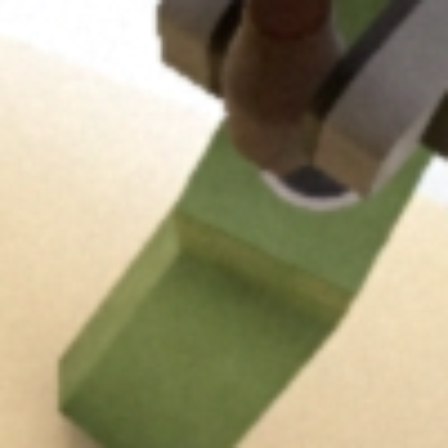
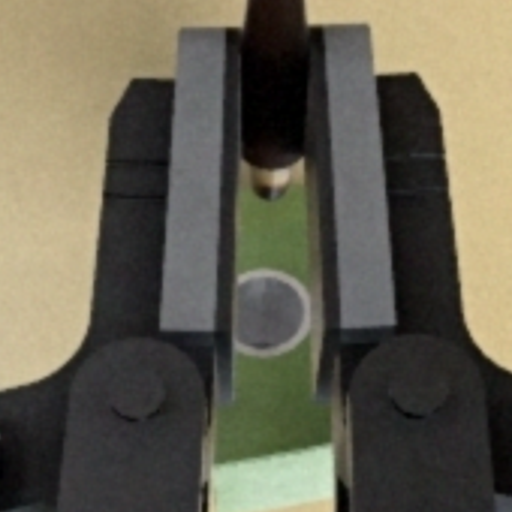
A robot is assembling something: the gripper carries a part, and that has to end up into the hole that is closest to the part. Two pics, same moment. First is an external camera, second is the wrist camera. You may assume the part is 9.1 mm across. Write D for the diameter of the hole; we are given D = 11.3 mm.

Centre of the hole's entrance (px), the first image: (320, 151)
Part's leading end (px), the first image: (277, 149)
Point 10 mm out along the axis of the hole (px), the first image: (326, 128)
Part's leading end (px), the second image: (270, 184)
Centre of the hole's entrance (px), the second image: (263, 312)
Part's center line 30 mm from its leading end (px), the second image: (274, 50)
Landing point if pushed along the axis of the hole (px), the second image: (267, 263)
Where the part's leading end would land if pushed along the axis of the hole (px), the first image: (271, 200)

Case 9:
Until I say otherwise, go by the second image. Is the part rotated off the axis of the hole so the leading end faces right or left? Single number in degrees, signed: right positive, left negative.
-0.1

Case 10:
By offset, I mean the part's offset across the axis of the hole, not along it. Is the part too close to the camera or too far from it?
Too far

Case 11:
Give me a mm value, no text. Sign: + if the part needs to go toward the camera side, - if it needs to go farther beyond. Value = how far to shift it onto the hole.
8

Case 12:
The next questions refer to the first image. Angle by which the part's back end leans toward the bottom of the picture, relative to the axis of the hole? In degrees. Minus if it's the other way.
0.5
